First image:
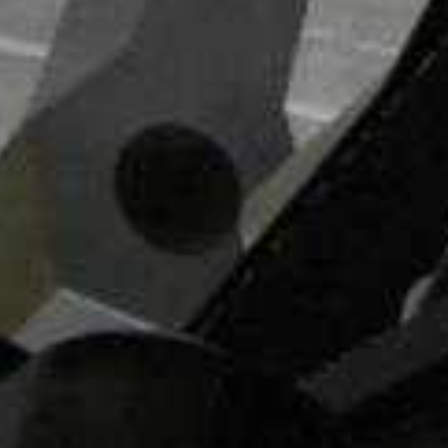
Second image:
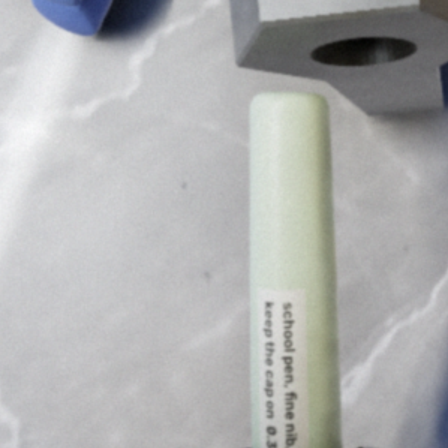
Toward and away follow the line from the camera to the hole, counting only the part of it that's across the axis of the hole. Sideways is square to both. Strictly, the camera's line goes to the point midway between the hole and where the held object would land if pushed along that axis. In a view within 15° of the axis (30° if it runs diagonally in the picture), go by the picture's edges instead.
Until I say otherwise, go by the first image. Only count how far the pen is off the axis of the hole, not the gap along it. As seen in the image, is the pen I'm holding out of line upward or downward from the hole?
downward
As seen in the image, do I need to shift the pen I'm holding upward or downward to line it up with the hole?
upward
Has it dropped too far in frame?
Yes
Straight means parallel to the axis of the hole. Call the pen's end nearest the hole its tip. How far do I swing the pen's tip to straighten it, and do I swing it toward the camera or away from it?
11°, away from the camera
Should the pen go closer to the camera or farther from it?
Closer
